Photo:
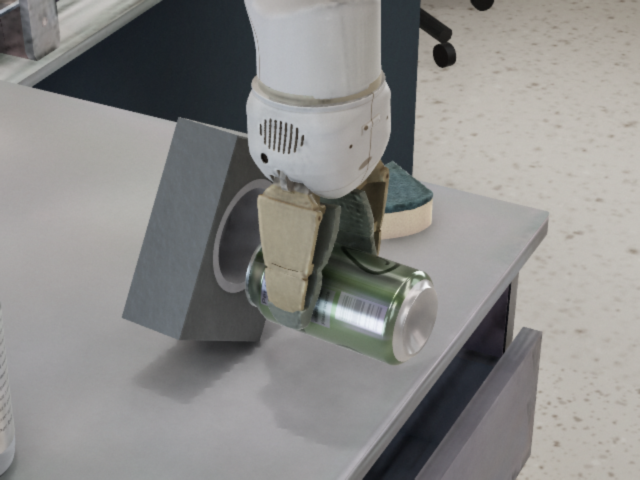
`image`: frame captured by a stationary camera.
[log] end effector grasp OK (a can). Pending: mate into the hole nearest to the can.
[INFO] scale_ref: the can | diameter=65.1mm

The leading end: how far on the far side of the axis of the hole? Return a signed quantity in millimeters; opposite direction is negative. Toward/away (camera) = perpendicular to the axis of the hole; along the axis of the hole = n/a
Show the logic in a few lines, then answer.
Leading end at [266, 269], hole at [247, 236]
Gap along the axis ≈ 32.0 mm
Pushed straight in, it lands at [228, 256]
Its miss has a component of 11.6 px toward the camera
Scale that way ≈ 0.72 px/mm
Offset = 11.6 / 0.72 = 16.1 mm
So: -16.1
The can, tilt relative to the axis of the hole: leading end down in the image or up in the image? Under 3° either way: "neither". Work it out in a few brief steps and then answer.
Leading end at [266, 269]
50 mm back along its center line: [328, 290]
If it were straight, that would be at [328, 291]
The difference has a component of 0.4 px up in the image
At about 1.49 px/mm, that's 0.4 / 1.49 = 0.3 mm
Its rear end leans asin(0.3 / 50) = 0° that way
So: neither
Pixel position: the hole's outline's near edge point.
[223, 227]
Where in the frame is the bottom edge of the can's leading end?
[254, 306]
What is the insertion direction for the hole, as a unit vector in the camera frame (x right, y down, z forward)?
[-0.84, -0.28, 0.46]
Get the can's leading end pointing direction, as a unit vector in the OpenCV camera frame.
[-0.84, -0.28, 0.46]
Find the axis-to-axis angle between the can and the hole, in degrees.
0
